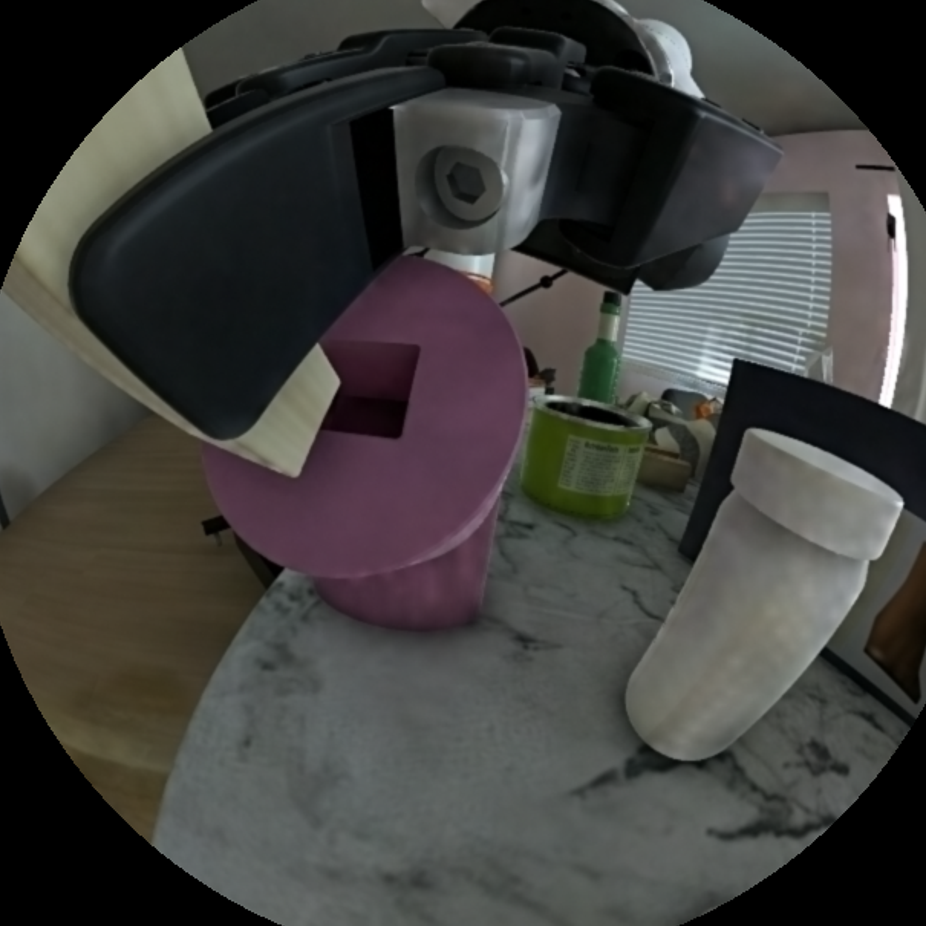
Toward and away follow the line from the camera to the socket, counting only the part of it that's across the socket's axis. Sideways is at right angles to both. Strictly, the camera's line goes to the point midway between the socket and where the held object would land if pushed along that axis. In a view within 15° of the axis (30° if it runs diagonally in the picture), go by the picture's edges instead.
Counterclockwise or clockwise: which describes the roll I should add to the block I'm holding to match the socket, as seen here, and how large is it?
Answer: Counterclockwise, 9.2°.
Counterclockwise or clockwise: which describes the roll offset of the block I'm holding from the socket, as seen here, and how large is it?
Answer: Clockwise, 9.2°.
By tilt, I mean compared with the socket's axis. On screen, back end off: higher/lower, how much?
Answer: Higher, 3.7°
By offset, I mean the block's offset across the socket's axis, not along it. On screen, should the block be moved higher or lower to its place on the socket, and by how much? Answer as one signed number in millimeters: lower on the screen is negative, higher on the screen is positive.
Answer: +13 mm
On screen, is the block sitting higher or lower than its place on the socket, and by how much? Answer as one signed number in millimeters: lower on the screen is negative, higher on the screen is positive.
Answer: -13 mm
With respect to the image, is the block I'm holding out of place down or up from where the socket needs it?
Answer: down
